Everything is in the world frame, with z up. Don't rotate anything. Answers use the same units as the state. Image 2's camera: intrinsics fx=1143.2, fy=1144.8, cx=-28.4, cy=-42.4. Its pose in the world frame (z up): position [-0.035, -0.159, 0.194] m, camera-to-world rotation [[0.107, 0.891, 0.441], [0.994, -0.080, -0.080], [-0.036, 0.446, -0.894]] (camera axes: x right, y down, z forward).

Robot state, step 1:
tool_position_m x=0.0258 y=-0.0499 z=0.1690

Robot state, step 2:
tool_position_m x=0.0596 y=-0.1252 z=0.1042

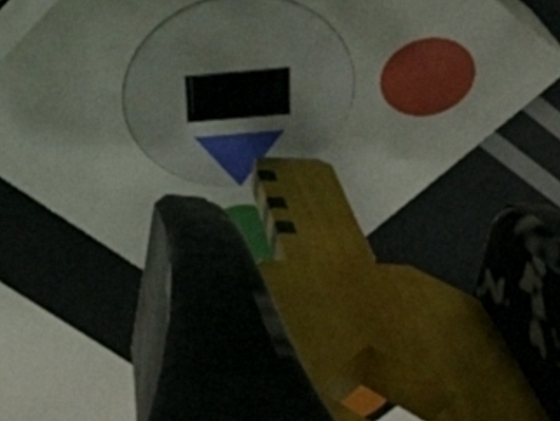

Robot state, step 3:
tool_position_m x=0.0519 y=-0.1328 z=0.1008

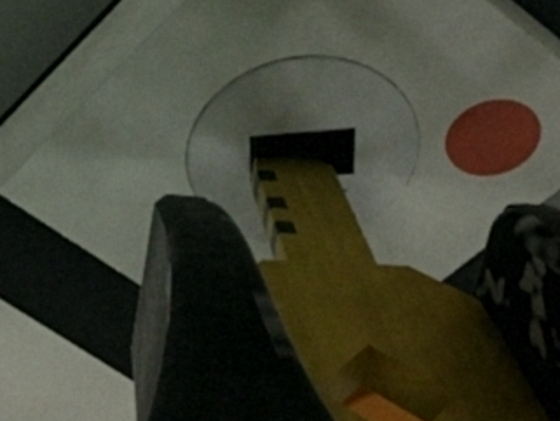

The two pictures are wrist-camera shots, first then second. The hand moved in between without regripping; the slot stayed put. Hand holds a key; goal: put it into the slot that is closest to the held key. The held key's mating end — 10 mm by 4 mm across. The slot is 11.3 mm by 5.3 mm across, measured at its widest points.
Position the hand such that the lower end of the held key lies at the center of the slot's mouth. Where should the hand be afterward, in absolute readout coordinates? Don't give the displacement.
x=0.0510 y=-0.1307 z=0.1004
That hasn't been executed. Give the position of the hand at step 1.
x=0.0258 y=-0.0499 z=0.1690
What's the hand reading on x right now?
0.0519 m
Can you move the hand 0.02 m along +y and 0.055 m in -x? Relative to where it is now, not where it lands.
x=-0.0550 y=0.0200 z=0.0000
